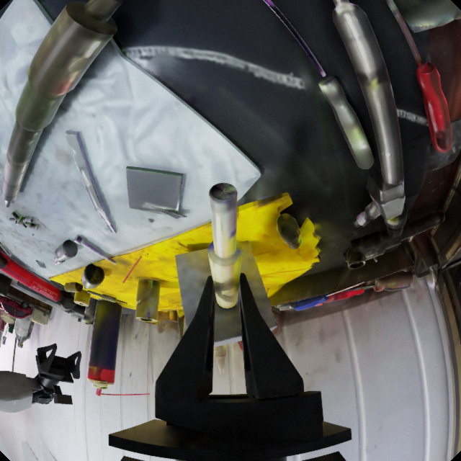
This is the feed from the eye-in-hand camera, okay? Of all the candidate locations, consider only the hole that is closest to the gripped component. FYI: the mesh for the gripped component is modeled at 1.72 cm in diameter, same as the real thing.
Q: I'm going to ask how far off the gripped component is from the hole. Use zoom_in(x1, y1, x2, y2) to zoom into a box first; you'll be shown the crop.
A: zoom_in(170, 250, 270, 350)
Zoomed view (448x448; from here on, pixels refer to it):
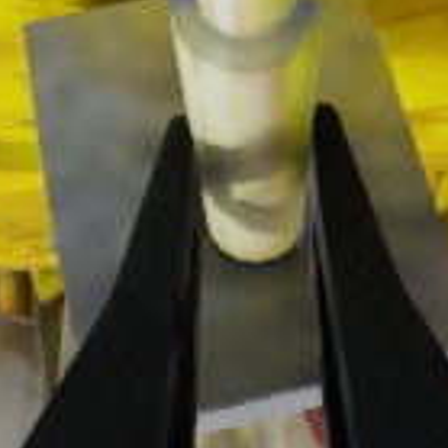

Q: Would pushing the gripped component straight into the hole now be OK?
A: Yes. It's lined up and straight, so guide it straight in.
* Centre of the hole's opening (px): (256, 218)
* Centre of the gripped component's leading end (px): (255, 216)
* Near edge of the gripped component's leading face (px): (254, 263)
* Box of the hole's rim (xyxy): [204, 170, 308, 268]
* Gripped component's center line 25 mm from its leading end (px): (253, 168)
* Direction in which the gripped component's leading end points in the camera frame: [0.00, 0.58, 0.81]
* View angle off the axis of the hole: 17°
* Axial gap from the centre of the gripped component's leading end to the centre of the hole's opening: 0.0019 m
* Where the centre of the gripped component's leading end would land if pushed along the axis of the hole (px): (255, 219)
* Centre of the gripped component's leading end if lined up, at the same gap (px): (256, 215)
